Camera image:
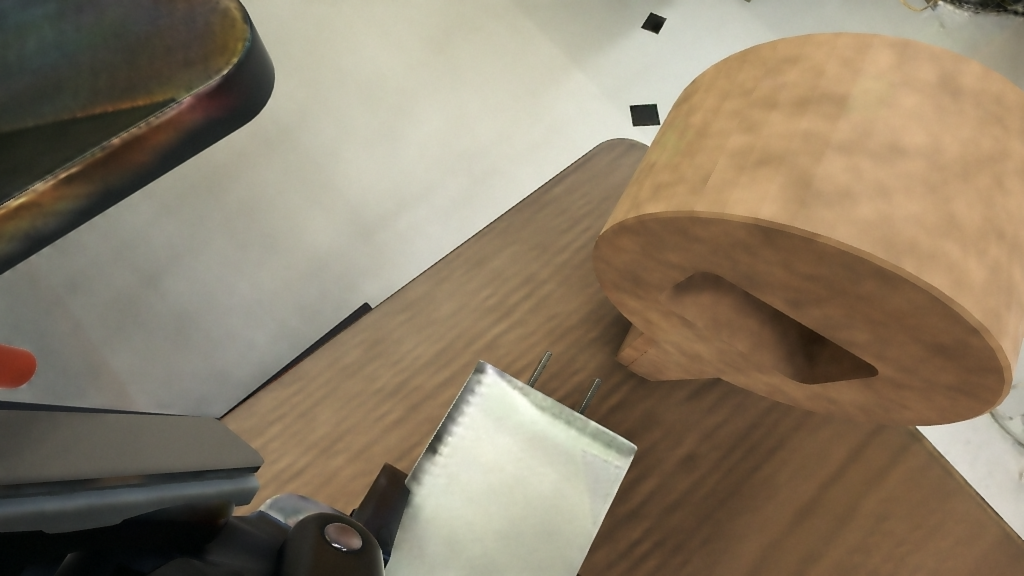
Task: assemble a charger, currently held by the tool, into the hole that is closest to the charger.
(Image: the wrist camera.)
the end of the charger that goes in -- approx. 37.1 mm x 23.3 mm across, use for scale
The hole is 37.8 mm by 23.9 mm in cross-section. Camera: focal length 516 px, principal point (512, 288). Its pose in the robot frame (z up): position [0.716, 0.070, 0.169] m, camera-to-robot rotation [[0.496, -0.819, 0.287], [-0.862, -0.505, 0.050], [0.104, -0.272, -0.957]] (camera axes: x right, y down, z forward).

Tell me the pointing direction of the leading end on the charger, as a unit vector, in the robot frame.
[1.00, 0.01, 0.08]
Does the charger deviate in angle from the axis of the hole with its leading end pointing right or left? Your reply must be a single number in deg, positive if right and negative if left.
1
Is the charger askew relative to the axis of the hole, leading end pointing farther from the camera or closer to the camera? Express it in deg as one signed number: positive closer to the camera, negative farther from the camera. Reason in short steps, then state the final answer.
If it were straight, the charger would be seen about 77° from end-on
It's seen about 82° from end-on
Its rear end leans 82 - 77 = 5° farther from the camera, so its leading end points closer to the camera
Answer: 5
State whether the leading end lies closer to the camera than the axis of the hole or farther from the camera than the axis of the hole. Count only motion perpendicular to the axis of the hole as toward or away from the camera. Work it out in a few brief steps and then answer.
Leading end at (572, 365), hole at (757, 332)
Gap along the axis ≈ 21.1 mm
Pushed straight in, it lands at (614, 288)
Its miss has a component of 17.9 px farther from the camera
Scale that way ≈ 1.83 px/mm
Offset = 17.9 / 1.83 = 9.8 mm
Answer: farther
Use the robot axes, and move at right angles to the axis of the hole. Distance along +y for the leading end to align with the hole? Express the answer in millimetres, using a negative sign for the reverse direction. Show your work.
Move right ≈ 30.6 mm, along [0.00, -0.97, 0.26]
Move farther from the camera ≈ -9.8 mm, along [0.00, -0.26, -0.97]
y: 30.6 × -0.97 + -9.8 × -0.26 = -27.1 mm
Answer: -27.1
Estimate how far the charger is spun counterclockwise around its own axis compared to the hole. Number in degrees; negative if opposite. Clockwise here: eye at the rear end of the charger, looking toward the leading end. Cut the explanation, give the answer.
1
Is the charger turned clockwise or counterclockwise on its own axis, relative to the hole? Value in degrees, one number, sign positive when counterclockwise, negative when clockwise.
1
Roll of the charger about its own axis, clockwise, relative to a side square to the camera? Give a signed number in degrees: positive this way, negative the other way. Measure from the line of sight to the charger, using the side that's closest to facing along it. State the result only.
7
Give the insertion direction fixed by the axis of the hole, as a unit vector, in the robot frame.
[1.00, 0.00, 0.00]
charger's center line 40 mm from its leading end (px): (481, 534)
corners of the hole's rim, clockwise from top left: (653, 298), (704, 266), (890, 375), (801, 386)
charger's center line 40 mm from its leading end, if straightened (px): (480, 537)
